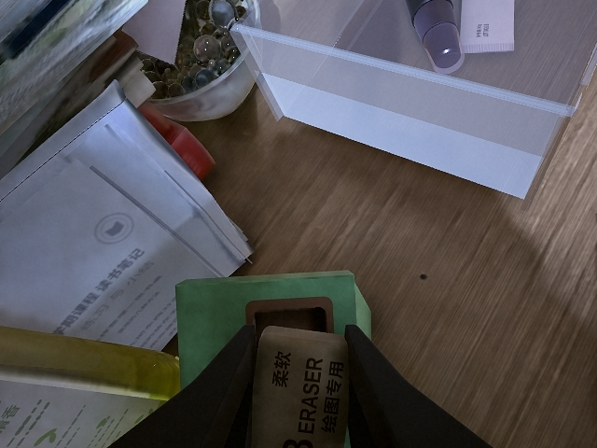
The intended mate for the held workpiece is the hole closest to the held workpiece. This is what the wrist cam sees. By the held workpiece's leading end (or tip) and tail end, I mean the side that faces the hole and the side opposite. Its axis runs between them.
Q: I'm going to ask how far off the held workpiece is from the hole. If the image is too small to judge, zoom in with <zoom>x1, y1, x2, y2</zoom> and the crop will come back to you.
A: <zoom>180, 178, 450, 448</zoom>
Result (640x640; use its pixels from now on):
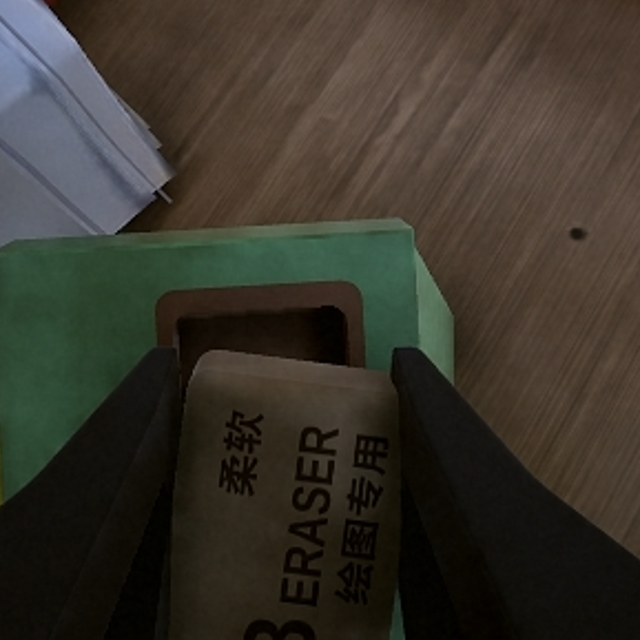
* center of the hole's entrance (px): (266, 445)
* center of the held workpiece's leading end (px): (282, 521)
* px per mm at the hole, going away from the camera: 6.8
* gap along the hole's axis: 29 mm
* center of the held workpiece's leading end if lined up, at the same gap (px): (268, 524)
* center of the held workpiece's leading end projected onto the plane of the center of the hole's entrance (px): (278, 442)
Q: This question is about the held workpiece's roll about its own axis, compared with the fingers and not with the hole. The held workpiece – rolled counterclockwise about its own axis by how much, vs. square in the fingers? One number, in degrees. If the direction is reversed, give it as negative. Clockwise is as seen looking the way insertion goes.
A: -8
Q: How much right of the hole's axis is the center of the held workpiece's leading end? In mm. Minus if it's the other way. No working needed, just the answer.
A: 2
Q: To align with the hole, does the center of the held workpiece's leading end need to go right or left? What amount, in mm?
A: 2 mm left
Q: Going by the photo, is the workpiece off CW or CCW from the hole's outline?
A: It's off 10° CW.
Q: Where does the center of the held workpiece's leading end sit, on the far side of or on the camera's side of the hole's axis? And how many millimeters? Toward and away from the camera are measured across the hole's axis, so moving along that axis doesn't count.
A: 0 mm
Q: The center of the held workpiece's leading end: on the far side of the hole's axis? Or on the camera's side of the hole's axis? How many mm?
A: 0 mm
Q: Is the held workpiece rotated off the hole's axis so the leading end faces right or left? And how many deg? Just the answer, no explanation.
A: 2° right
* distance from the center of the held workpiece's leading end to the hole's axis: 2 mm
